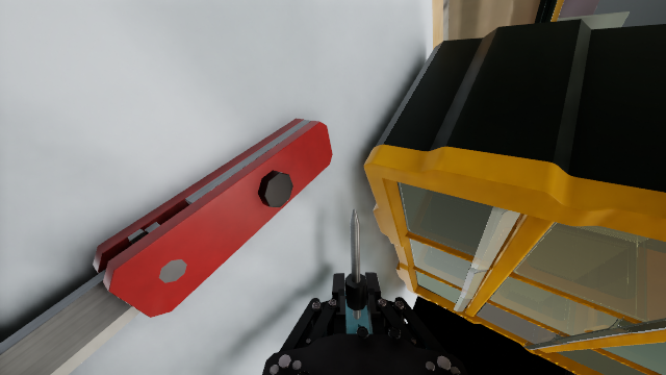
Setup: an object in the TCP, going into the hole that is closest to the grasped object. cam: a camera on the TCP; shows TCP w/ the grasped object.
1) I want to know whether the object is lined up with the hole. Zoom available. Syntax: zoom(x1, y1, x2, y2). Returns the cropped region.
zoom(290, 245, 420, 375)
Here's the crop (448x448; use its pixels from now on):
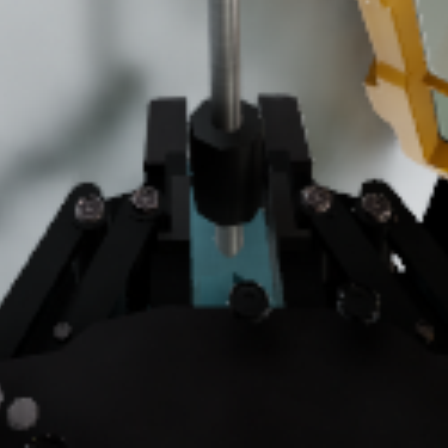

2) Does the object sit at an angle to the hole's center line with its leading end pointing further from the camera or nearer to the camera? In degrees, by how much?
nearer, 9°

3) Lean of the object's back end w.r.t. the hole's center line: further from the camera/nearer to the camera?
further

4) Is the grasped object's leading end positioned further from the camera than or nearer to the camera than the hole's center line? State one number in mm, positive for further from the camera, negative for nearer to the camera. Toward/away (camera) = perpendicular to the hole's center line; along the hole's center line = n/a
6

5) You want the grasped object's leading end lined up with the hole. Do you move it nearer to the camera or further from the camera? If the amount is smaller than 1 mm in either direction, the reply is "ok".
nearer
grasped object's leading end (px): [229, 251]
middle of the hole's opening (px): [226, 315]
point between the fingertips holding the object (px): [221, 115]
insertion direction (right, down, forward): [0.05, 0.87, 0.49]
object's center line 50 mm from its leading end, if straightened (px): [228, 86]
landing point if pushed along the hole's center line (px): [229, 285]
